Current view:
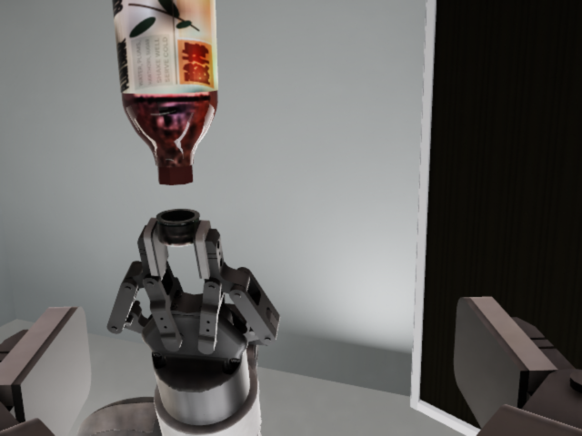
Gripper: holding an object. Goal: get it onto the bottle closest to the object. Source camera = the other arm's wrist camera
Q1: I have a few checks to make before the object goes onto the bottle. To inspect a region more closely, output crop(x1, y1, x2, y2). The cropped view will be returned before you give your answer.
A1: crop(120, 160, 220, 260)
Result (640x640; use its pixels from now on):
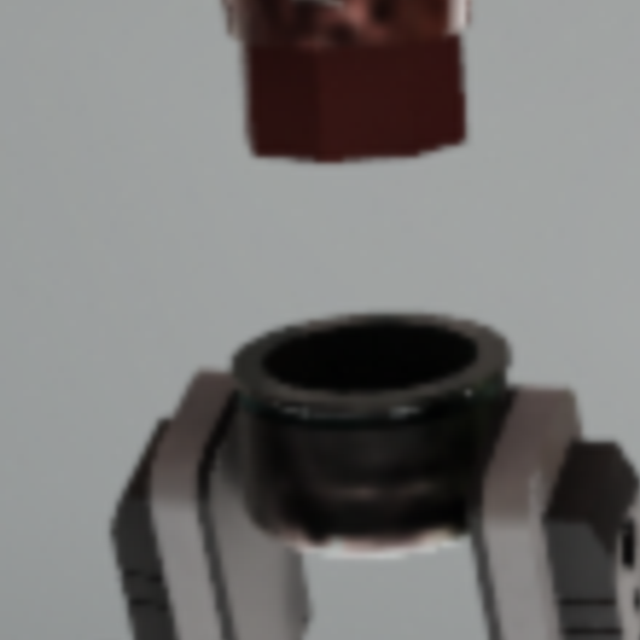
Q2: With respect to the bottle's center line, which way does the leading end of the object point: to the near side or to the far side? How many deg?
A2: near side, 4.8 deg
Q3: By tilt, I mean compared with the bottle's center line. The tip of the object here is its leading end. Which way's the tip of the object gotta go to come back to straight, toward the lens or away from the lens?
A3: Away
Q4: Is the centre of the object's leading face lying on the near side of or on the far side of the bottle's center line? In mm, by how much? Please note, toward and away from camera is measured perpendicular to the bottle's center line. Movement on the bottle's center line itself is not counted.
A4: Can't tell exactly from this view: probably between 8.0 mm to the near side and 6.0 mm to the far side. A closer look or another angle would help.
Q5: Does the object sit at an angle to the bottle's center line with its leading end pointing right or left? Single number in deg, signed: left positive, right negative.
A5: 0.3
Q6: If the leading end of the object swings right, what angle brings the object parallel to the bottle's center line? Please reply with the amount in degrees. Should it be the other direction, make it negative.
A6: 0.3
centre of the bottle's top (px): x=356, y=141
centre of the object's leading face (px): x=370, y=356
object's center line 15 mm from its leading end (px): x=379, y=487
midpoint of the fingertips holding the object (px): x=371, y=474
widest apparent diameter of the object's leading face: 280 px
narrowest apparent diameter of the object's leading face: 90 px
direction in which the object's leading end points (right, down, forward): [0.00, -0.94, -0.34]
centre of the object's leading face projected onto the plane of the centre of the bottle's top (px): x=357, y=141
